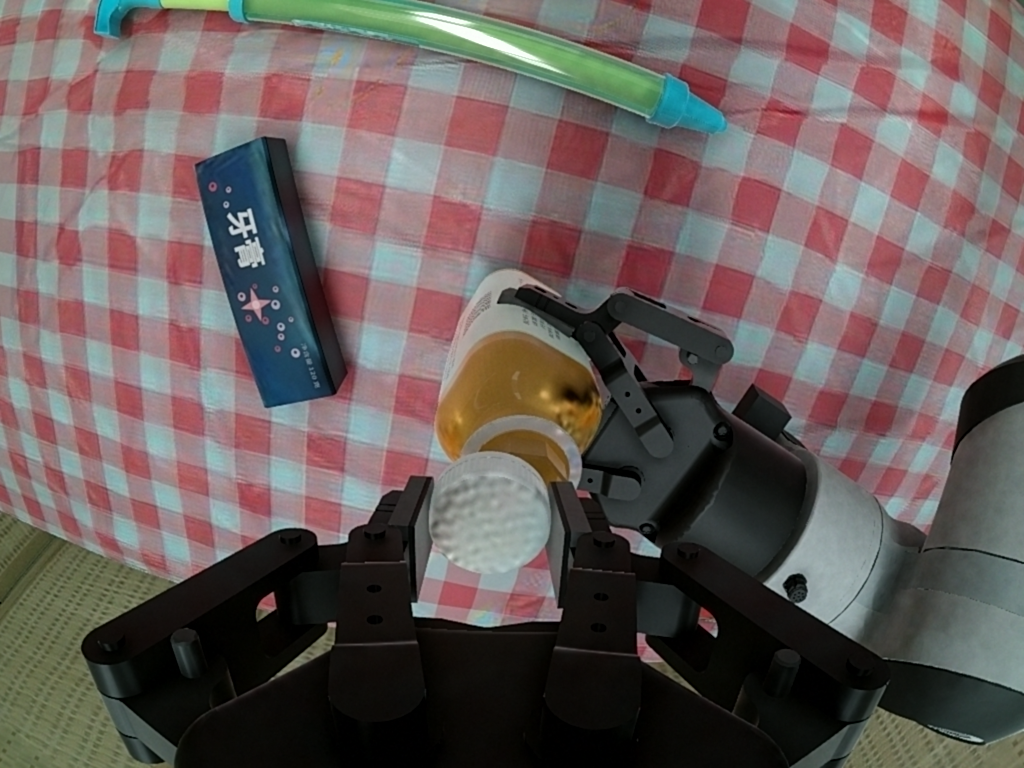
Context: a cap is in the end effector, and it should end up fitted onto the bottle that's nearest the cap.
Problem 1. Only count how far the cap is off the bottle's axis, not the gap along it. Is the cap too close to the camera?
Yes.
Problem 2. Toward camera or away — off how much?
2.1 mm toward the camera.
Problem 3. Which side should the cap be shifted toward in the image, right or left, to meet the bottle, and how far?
Right, 9.6 mm
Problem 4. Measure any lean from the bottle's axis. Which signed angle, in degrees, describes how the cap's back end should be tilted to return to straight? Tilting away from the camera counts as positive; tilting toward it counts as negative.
+8°
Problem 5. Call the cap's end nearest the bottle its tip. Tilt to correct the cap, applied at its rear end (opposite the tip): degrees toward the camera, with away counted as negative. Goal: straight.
-8°
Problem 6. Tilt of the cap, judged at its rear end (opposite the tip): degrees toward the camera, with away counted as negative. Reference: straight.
8°
